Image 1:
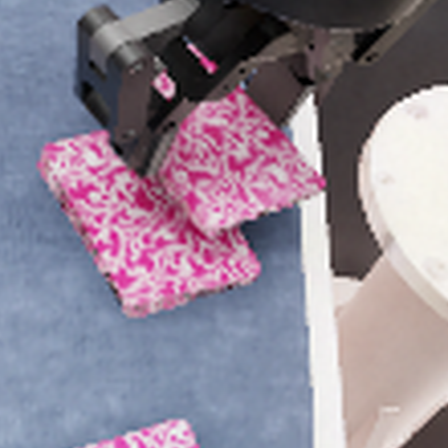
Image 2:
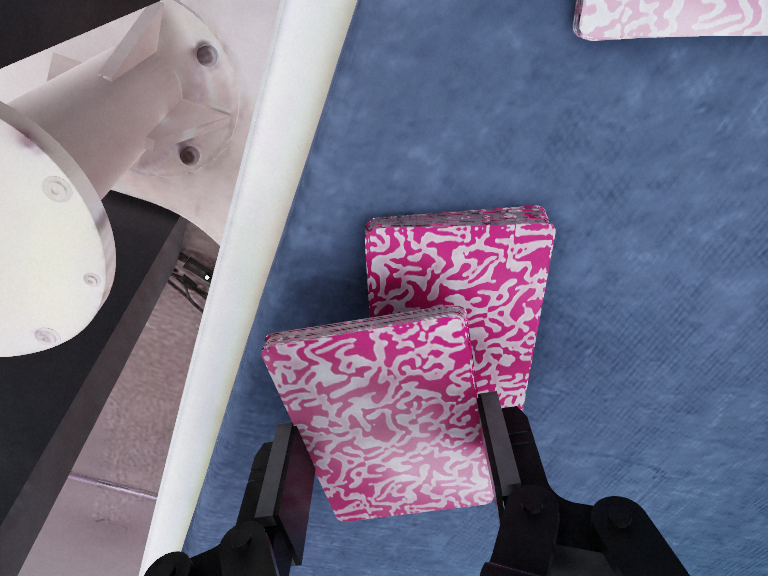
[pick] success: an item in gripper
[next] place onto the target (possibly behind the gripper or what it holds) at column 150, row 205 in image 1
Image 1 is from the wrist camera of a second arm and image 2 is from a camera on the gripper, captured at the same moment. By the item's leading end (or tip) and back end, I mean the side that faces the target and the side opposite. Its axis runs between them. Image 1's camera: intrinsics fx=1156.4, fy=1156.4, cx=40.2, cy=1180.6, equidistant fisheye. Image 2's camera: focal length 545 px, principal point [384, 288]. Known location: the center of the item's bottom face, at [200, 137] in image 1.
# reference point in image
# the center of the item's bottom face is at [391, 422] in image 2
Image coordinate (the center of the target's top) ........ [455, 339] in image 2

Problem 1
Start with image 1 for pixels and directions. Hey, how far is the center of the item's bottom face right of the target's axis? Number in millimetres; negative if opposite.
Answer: 10.3

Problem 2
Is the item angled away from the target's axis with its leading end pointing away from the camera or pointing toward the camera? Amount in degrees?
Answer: toward, 2°

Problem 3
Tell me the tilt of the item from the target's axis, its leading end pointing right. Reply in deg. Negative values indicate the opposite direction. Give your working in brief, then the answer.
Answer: Leading end at [200, 137]
10 mm back along its center line: [206, 123]
If it were straight, that would be at [205, 123]
The difference has a component of 0.9 px right
At about 2.67 px/mm, that's 0.9 / 2.67 = 0.3 mm
Its back end leans asin(0.3 / 10) = 2° that way, so its leading end points left
Answer: -2

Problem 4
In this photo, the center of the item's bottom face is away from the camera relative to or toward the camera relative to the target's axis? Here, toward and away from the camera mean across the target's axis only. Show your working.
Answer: Image 1: leading end at [200, 137], target at [150, 205]
Image 2: leading end at [391, 422], target at [455, 339]
Let g be the gap along the axis, d the offset away from image 1's camera, and s the offset to the right in image 1
s ≈ 10.3 mm
In image 1 it looks 34.3 mm out along the axis: 0.56 g + 0.83 d - 0.01 s = 34.3
In image 2 it looks -26.4 mm across the axis (right is positive): -0.78 d - 0.63 s = -26.4
Solving: g = 23.6 mm, d = 25.5 mm
Answer: away

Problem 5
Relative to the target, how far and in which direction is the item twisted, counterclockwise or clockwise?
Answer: It's twisted 11° counterclockwise.

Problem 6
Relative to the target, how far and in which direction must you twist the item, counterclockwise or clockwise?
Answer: Twist it 11° clockwise.

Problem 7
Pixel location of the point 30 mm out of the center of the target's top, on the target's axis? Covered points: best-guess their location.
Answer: [162, 166]

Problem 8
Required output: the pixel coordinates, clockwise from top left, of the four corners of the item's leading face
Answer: [73, 89], [194, 48], [325, 193], [206, 238]

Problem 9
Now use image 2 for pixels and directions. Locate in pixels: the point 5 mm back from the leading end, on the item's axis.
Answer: [391, 434]

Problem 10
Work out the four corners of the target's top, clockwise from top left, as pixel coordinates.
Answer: [367, 229], [559, 222], [522, 422], [373, 429]

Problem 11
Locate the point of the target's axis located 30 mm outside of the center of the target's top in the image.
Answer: [470, 402]

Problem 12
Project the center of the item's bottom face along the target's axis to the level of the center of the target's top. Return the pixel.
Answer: [387, 372]

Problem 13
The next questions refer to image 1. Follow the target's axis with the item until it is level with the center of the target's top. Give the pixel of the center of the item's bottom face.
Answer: [190, 167]

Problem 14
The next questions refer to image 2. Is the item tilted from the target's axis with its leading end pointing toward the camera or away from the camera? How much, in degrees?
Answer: 0°
